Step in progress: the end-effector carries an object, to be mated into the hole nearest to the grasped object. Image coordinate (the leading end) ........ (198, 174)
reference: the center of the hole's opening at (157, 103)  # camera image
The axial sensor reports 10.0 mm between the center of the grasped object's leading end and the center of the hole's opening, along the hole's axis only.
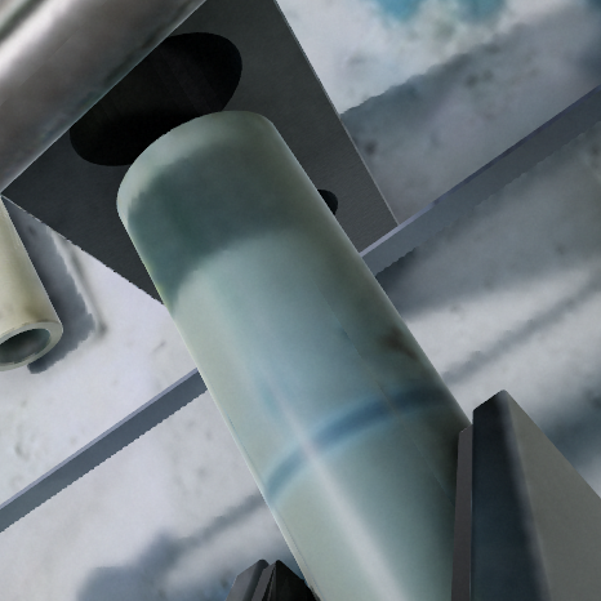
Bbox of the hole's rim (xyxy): [70, 32, 242, 165]
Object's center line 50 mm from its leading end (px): (387, 497)
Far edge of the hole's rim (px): (181, 144)
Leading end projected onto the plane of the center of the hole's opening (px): (165, 120)
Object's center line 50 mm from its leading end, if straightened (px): (395, 505)
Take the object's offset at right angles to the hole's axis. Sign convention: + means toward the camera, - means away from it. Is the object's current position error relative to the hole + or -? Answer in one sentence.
The error is -.
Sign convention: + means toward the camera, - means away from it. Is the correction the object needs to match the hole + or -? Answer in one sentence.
The correction is +.
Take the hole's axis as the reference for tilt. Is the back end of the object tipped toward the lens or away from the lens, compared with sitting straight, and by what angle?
Toward the lens, 6°
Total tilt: 6 deg
